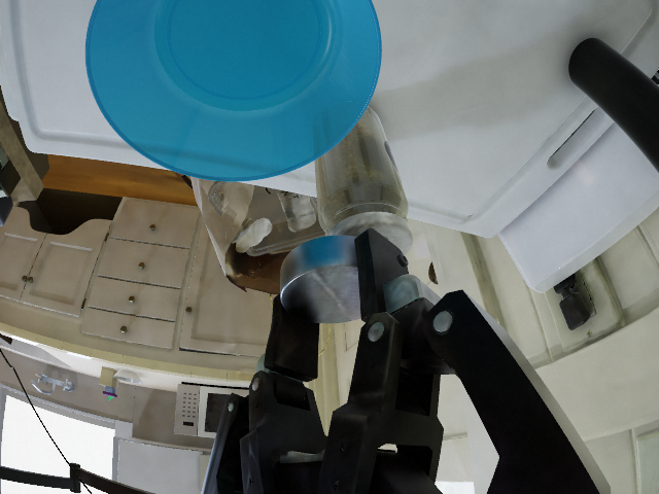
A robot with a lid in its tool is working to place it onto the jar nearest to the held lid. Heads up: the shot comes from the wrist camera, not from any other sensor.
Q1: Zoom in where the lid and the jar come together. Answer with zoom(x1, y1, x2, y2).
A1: zoom(190, 110, 450, 370)
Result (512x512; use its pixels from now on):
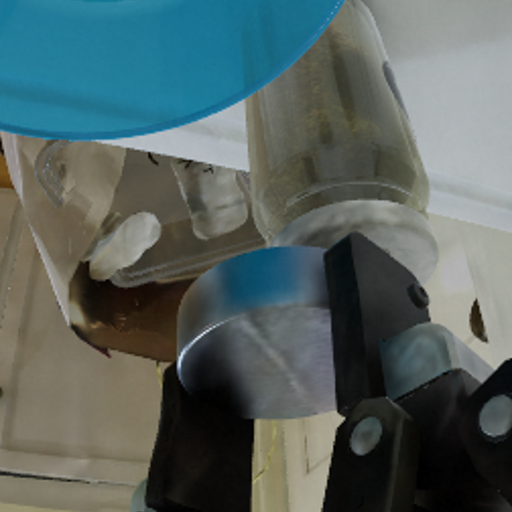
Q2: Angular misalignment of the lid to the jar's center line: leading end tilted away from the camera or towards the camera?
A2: Away
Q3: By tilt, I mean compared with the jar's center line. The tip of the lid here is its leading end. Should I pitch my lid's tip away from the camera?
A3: No.
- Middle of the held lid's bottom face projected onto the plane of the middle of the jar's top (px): (280,283)
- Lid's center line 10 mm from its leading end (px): (287,354)
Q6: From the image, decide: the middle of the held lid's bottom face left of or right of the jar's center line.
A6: Left
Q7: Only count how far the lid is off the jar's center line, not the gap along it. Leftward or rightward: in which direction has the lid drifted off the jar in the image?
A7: Leftward
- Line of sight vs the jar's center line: 58°
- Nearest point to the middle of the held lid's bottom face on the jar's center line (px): (360,305)
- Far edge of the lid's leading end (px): (295,368)
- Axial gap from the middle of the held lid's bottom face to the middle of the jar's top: 0.79 cm
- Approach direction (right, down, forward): [-0.08, -0.83, 0.56]
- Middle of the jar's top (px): (354,274)
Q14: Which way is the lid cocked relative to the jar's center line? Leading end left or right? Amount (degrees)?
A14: Left, 1°
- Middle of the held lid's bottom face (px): (283,315)
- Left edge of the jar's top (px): (267,286)
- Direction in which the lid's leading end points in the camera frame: [-0.08, -0.76, 0.65]
